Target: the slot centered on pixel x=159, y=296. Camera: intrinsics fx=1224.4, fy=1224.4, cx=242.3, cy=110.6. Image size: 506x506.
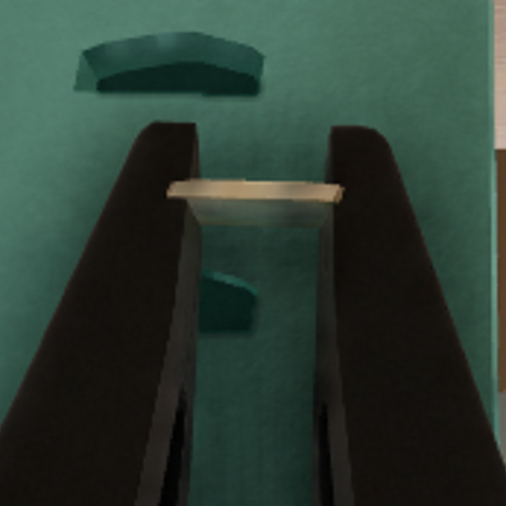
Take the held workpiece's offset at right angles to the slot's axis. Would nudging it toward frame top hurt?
Yes

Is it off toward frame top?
Yes

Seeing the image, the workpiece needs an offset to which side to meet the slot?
The left

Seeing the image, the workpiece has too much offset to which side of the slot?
The right

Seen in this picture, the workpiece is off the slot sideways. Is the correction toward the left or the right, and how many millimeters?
Toward the left, 7 mm
